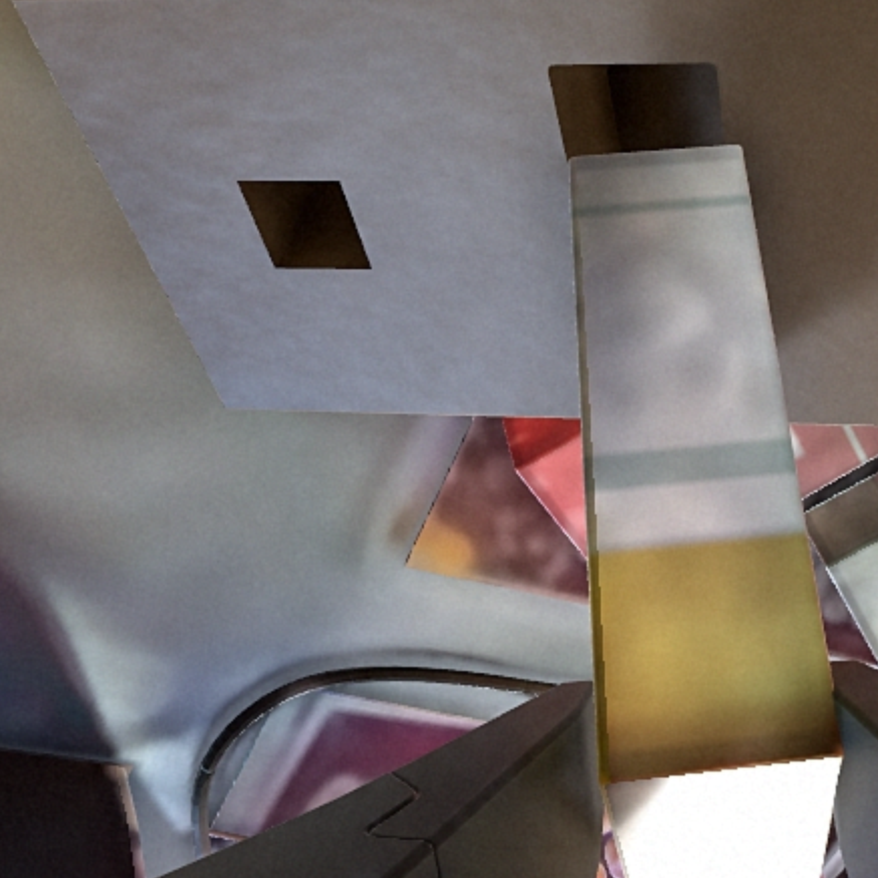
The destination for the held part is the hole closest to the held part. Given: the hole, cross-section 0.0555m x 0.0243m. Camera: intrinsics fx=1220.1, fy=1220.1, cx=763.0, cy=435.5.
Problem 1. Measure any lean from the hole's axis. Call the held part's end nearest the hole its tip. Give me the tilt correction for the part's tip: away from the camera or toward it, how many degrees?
Away from the camera, 6°

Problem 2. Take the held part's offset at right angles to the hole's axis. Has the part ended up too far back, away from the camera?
Yes

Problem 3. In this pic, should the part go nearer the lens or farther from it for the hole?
Nearer

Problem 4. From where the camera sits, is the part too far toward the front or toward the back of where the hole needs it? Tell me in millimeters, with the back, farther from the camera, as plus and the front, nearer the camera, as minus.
+1.8 mm

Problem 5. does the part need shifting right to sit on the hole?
no

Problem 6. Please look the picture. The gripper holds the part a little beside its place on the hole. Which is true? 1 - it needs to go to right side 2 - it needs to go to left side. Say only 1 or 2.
2

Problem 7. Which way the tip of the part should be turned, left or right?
It should be turned to the right.

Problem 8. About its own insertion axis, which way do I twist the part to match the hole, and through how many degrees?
Counterclockwise, through 5 degrees.

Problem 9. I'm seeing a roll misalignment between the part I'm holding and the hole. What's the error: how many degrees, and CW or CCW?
5° CW

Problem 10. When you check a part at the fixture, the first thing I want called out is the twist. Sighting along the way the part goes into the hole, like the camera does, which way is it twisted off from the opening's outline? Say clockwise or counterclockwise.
clockwise
